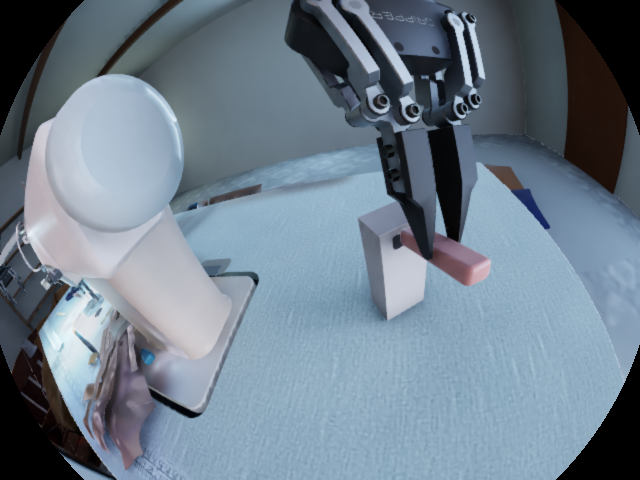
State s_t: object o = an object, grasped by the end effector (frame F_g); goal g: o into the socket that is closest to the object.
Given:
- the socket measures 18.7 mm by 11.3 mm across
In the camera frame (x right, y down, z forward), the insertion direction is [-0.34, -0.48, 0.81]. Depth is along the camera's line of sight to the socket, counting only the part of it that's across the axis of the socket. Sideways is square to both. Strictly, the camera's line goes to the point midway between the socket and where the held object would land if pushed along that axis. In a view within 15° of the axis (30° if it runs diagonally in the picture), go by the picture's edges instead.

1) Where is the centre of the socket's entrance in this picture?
(404, 237)

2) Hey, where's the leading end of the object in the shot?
(409, 233)

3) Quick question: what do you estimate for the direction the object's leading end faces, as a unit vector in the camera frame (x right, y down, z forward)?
[-0.23, -0.32, 0.92]

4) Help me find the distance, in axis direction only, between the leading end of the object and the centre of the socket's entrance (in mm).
1.4 mm

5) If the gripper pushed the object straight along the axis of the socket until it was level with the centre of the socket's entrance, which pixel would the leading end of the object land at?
(408, 232)

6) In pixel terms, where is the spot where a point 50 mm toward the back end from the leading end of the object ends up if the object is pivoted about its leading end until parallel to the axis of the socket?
(470, 282)

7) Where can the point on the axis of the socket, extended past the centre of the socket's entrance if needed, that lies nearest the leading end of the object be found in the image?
(406, 238)

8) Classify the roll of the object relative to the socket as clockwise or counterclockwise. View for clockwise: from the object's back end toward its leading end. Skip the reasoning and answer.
Clockwise

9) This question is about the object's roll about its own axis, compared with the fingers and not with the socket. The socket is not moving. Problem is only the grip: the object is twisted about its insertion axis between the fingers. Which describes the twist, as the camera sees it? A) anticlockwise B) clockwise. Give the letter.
B

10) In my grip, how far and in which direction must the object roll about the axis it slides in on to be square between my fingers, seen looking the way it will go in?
7.0° counterclockwise

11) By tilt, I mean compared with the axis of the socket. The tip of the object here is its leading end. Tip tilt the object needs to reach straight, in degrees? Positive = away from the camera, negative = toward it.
-11.9°

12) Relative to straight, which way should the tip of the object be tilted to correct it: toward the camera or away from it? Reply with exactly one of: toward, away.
toward

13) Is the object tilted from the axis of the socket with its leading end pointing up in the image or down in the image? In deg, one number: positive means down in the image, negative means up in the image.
5.6

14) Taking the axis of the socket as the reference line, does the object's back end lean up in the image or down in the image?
Up
